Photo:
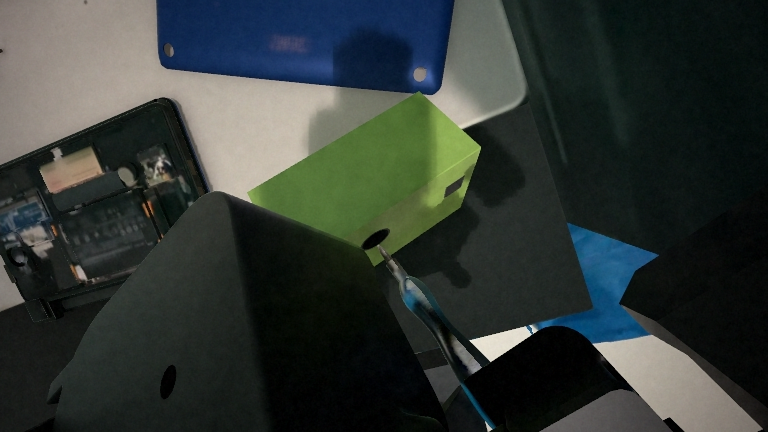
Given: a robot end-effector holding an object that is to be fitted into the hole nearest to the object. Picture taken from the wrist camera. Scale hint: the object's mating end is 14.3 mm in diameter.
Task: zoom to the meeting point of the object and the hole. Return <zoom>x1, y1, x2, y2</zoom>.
<zoom>340, 220, 470, 350</zoom>
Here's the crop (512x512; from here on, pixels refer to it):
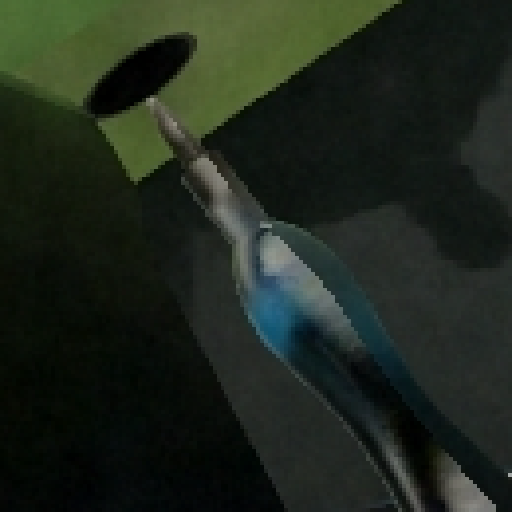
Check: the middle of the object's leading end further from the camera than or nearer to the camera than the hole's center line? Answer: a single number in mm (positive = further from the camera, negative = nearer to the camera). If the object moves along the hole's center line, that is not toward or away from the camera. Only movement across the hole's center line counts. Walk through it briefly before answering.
Leading end at (149,99), hole at (139,78)
Gap along the axis ≈ 2.7 mm
Pushed straight in, it lands at (139,84)
Its miss has a component of 4.9 px further from the camera
Scale that way ≈ 2.46 px/mm
Offset = 4.9 / 2.46 = 2.0 mm
So: 2.0
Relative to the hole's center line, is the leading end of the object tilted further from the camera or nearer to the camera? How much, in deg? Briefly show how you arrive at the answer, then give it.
If it were straight, the object would be seen about 71° from end-on
It's seen about 76° from end-on
Its back end leans 76 - 71 = 5° further from the camera, so its leading end points nearer to the camera
So: nearer, 5°
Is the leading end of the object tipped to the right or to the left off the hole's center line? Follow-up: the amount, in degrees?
left, 2°
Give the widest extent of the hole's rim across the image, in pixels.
123 px
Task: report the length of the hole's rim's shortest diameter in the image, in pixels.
43 px
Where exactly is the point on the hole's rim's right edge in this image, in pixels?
(189,42)
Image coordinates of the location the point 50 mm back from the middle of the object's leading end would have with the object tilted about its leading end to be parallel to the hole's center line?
(373,421)
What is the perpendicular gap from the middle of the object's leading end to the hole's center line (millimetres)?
2.1 mm
